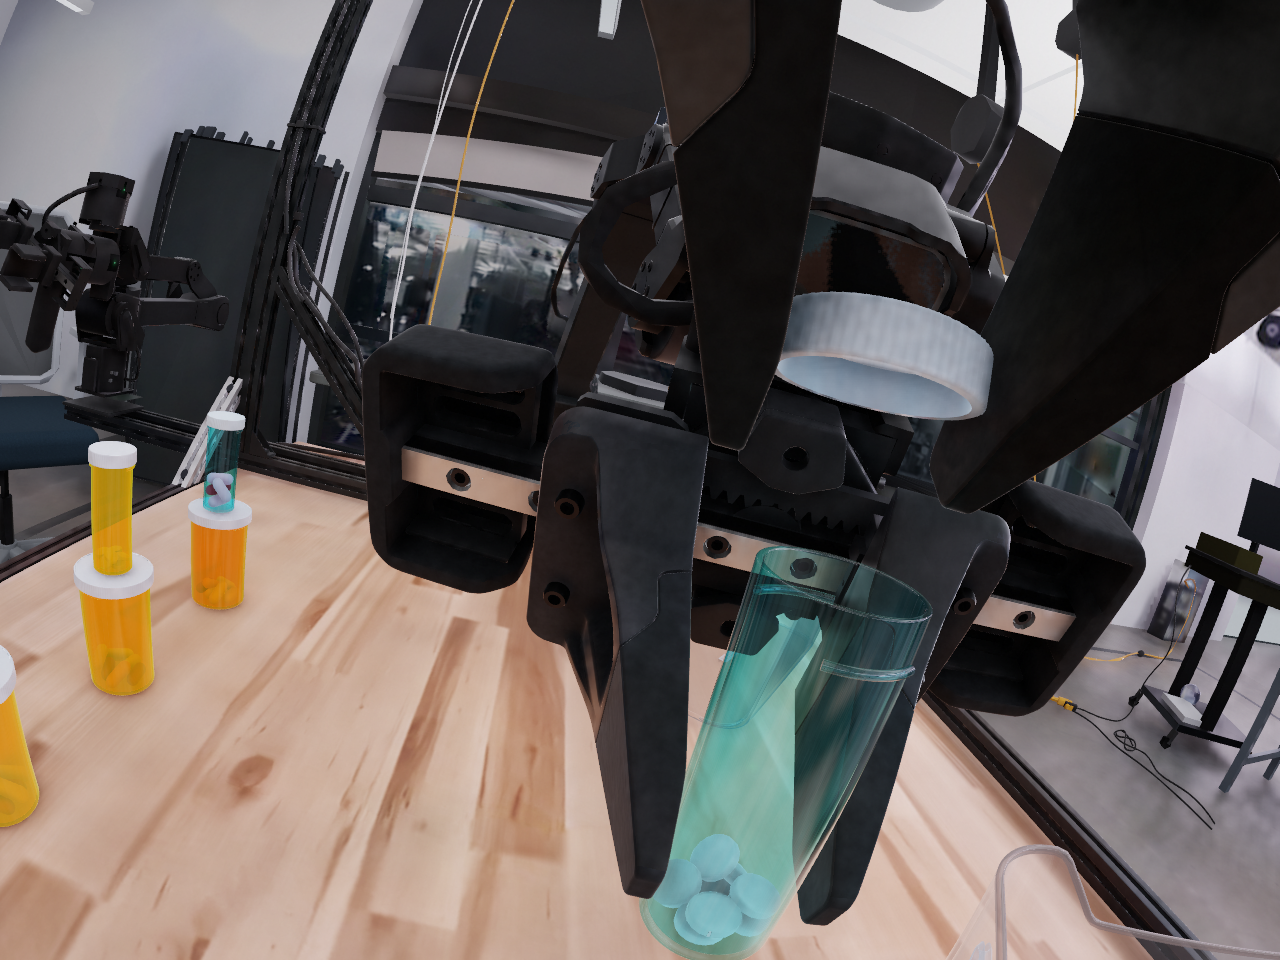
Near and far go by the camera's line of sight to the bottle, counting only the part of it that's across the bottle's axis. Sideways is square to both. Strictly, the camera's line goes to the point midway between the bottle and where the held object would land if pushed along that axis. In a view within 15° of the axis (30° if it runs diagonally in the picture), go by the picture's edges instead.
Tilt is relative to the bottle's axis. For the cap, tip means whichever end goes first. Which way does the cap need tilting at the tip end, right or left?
Left

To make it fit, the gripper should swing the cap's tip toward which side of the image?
Left

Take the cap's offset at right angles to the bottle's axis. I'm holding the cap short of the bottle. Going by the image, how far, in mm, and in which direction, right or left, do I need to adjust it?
3.5 mm, right

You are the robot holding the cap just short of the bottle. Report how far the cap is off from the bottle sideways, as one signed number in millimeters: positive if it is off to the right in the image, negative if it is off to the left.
-3.5 mm

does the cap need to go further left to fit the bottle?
no

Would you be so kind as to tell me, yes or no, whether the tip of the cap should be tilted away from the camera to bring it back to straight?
Yes
